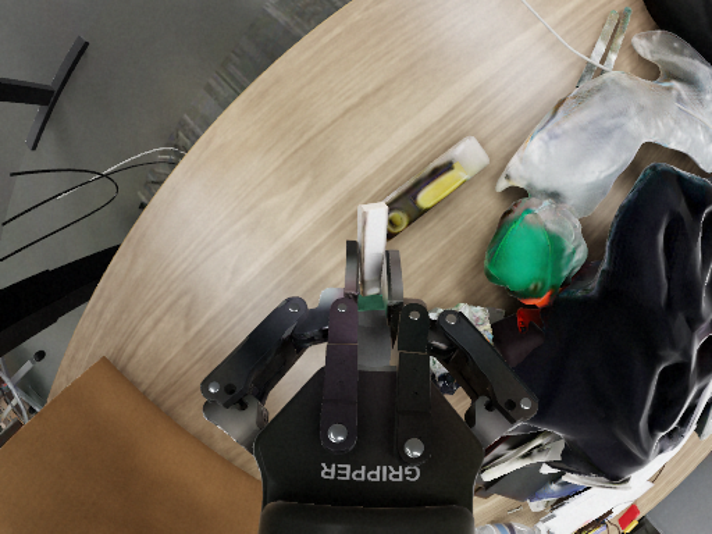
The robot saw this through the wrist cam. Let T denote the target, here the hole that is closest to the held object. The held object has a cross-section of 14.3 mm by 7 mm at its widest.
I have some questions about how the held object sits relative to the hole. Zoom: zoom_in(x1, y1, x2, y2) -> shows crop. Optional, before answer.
zoom_in(300, 190, 440, 330)
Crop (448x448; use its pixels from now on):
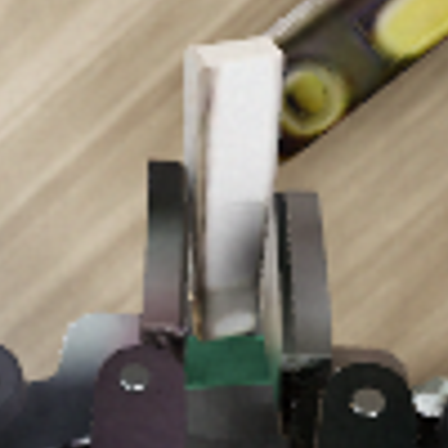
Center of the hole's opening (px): (231, 360)
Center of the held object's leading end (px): (223, 329)
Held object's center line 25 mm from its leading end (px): (228, 222)
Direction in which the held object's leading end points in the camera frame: [-0.01, 0.78, 0.63]
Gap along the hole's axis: 8.0 mm
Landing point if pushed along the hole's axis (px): (224, 360)
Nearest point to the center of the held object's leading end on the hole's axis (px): (232, 329)
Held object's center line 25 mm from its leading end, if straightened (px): (223, 221)
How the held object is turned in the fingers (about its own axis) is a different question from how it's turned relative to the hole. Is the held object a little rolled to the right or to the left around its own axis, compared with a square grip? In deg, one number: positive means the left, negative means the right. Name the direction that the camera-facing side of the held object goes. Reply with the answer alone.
-21
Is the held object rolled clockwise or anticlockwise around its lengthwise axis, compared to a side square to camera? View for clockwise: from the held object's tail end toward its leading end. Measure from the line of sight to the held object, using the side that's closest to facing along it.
Anticlockwise
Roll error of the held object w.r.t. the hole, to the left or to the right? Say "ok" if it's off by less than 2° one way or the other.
Right
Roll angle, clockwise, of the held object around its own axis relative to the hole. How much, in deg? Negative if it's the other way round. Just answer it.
-18
